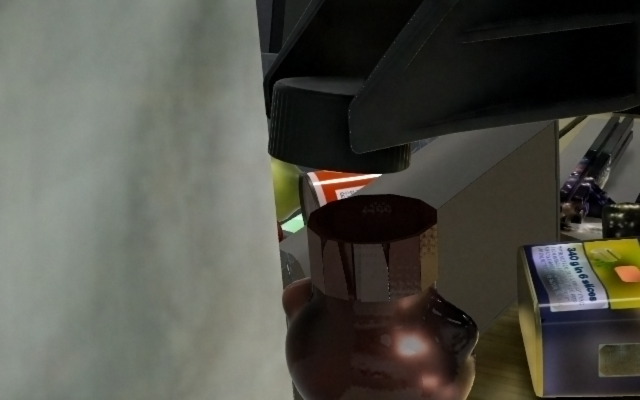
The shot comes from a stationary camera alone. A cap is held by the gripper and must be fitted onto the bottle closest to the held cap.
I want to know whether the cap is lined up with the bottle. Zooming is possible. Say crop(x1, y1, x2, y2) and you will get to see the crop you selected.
crop(200, 0, 540, 340)
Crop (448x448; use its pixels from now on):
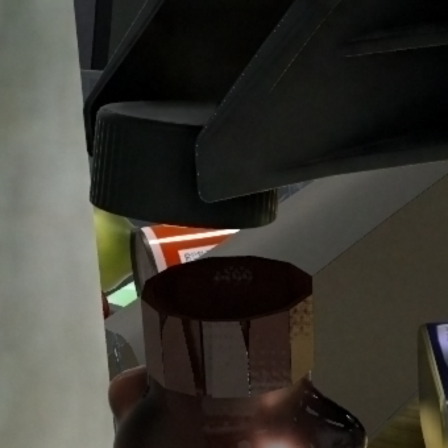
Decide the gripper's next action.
Swing the cap's upper end 9 degrees left and 7 degrees to the near side, pivoting on its leading end. Move the cap 8.1 mm right and 16.3 mm to the near side. Then guide it straight on.
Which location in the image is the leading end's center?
(181, 210)
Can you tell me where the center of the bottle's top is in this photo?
(227, 286)
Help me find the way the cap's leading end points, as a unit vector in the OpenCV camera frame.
[-0.09, 0.96, 0.26]
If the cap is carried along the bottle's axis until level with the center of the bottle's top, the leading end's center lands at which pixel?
(185, 259)
